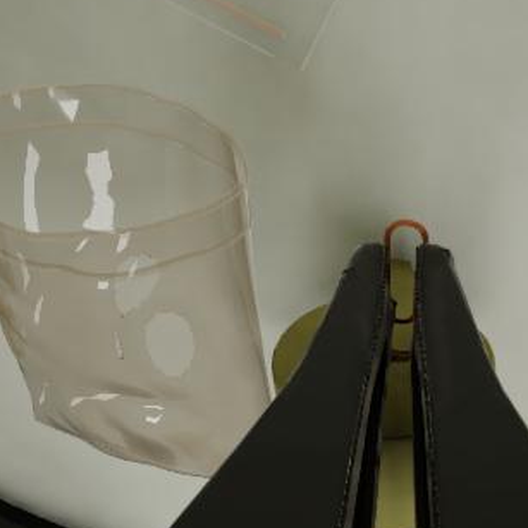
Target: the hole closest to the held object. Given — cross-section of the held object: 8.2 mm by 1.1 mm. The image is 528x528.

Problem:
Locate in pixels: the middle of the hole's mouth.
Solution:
(383, 356)
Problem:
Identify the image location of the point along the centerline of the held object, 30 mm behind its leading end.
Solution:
(403, 226)
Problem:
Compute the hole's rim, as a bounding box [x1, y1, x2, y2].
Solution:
[357, 351, 409, 362]
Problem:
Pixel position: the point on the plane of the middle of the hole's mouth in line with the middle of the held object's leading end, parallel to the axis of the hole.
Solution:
(400, 374)
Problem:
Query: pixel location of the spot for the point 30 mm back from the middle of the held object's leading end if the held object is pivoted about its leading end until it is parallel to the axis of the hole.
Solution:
(402, 214)
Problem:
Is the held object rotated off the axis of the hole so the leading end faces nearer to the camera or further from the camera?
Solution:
further
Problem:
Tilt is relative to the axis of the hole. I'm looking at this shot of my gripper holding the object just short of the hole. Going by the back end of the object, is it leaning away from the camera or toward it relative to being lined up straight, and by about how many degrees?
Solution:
Toward the camera, 6°
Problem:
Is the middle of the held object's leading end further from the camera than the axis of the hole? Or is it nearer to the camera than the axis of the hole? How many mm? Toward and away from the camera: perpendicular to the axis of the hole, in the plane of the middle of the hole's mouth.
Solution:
nearer, 5.0 mm
